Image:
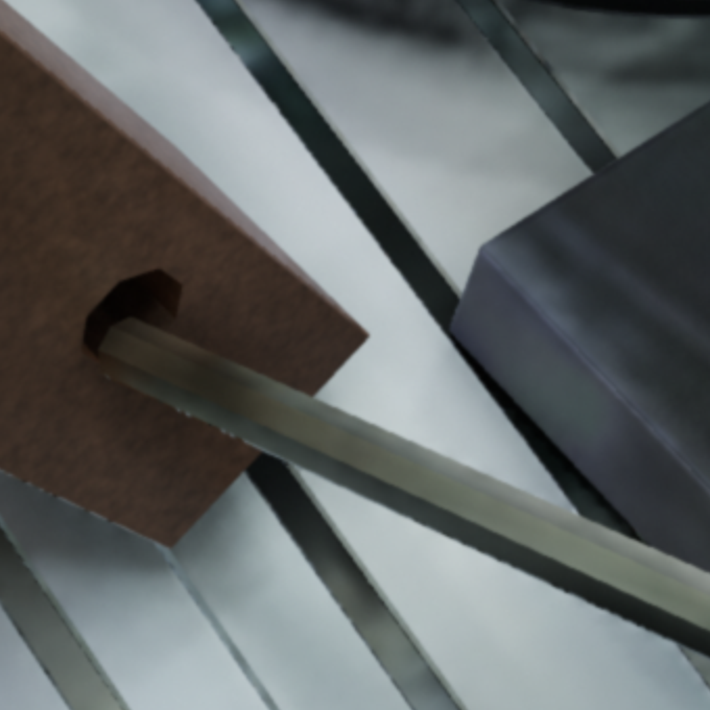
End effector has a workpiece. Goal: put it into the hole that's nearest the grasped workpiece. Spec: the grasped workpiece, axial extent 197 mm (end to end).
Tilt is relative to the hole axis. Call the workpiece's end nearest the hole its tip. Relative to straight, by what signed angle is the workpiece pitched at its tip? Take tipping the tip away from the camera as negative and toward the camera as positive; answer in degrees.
-9°
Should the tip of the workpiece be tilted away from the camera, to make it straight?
No
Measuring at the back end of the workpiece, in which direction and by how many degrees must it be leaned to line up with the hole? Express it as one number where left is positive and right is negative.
+17°
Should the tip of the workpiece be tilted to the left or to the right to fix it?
The tip should be tilted to the right.
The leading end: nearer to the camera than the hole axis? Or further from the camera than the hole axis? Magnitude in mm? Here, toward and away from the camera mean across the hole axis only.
0.6 mm further
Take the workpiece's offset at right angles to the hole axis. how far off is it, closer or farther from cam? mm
farther, 0.6 mm
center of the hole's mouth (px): (132, 318)
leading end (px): (123, 349)
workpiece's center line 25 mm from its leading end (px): (338, 447)
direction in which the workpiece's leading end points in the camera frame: [-0.81, -0.34, 0.48]
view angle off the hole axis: 55°
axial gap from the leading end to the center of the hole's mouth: 1.3 mm
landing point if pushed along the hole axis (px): (114, 340)
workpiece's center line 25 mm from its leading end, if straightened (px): (299, 534)
